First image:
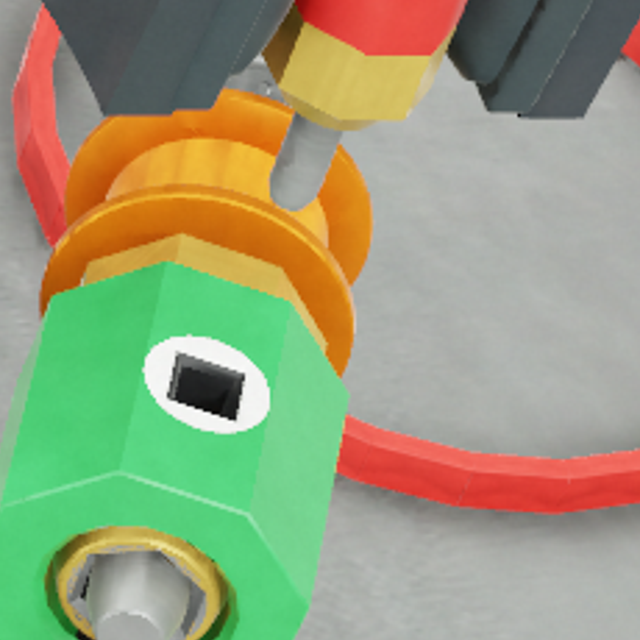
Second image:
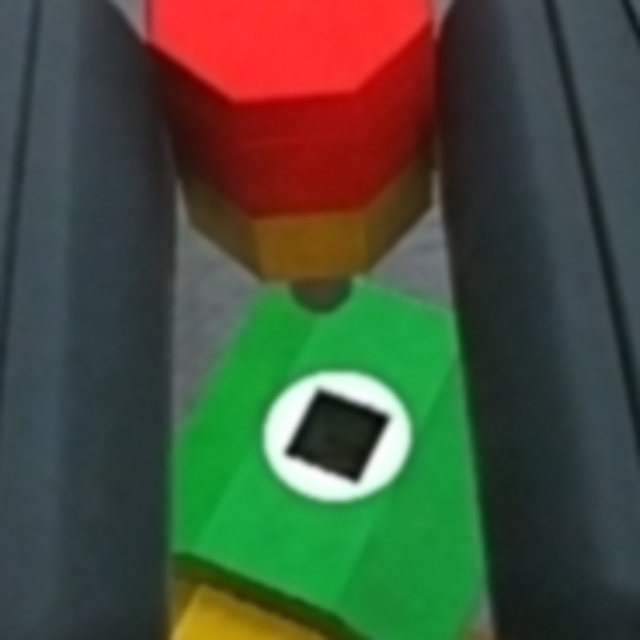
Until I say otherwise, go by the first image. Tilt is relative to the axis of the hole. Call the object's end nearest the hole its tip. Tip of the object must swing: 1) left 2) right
1

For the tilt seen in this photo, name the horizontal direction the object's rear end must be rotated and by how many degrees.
Right, 2°

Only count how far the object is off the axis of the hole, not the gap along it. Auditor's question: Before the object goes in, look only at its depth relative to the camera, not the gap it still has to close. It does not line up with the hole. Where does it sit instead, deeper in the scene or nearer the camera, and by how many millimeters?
Deeper in the scene, 1 mm

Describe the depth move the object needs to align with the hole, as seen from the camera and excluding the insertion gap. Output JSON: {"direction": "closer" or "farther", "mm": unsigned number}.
{"direction": "closer", "mm": 1}

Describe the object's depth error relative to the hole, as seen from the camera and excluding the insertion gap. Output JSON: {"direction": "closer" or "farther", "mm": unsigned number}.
{"direction": "farther", "mm": 1}

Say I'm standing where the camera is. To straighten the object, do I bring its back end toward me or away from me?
Toward

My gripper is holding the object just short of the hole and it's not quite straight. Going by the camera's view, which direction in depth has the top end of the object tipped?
Away from the camera

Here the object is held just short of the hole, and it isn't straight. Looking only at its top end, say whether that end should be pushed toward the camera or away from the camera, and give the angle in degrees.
Toward the camera, 4°
